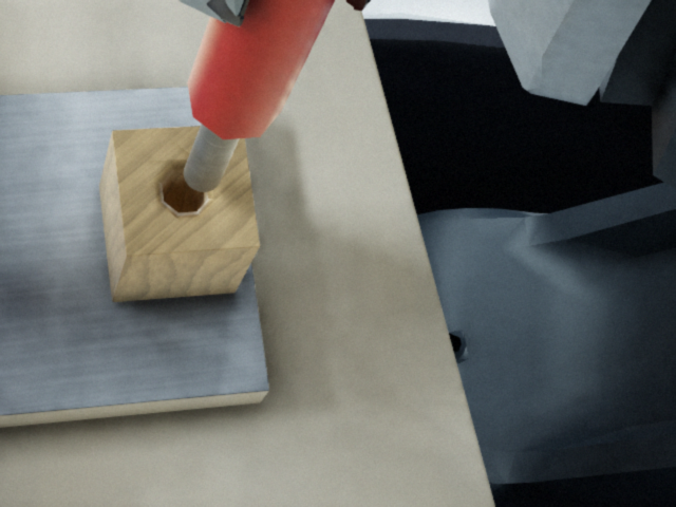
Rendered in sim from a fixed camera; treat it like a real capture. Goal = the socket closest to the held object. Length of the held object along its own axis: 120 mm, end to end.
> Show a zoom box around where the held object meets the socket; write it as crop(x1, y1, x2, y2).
crop(110, 100, 270, 260)
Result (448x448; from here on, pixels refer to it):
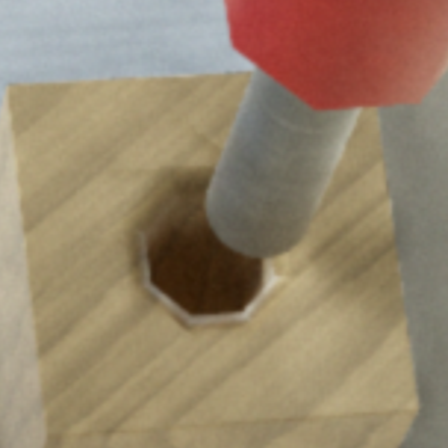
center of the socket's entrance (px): [212, 246]
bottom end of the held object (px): [257, 210]
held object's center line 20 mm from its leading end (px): [299, 109]
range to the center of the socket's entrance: 37.3 cm
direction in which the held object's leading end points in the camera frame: [-0.23, 0.34, 0.91]
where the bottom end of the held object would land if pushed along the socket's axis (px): [247, 236]
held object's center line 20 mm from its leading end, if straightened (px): [295, 112]
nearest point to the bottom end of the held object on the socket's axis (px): [222, 220]
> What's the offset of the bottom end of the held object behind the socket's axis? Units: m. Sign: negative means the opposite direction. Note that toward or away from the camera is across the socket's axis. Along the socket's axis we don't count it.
0.0019
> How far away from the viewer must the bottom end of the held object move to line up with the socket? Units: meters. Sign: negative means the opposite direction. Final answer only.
-0.0019
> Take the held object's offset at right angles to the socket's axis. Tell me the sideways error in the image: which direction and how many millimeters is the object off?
Right, 2.3 mm
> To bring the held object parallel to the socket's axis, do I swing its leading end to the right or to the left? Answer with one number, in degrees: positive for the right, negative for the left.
0
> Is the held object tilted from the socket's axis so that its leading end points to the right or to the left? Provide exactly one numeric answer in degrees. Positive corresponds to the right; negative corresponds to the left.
0
